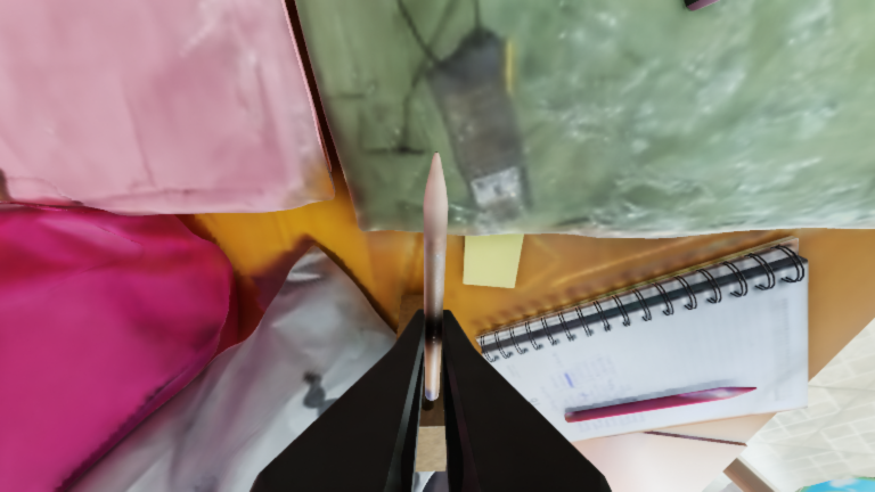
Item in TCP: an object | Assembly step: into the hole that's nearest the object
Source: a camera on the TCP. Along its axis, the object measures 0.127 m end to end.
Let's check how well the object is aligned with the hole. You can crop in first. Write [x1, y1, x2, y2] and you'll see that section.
[350, 310, 470, 430]
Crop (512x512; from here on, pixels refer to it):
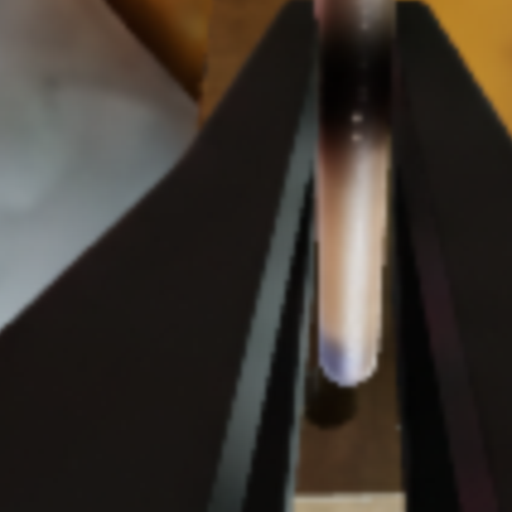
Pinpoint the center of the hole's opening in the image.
(328, 395)
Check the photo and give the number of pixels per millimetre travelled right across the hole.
8.1
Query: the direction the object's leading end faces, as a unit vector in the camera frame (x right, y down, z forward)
[-0.02, 0.81, 0.58]
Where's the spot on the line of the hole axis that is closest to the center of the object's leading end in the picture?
(329, 381)
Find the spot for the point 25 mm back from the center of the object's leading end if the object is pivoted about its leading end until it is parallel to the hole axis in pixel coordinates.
(352, 229)
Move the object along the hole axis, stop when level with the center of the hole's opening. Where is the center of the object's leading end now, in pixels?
(347, 375)
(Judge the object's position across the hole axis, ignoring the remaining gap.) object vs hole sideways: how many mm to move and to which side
2.3 mm, left
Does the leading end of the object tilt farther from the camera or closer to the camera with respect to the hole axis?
farther
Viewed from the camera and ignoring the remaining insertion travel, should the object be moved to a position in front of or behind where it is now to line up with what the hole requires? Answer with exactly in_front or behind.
in_front
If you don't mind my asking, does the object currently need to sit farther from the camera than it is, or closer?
closer
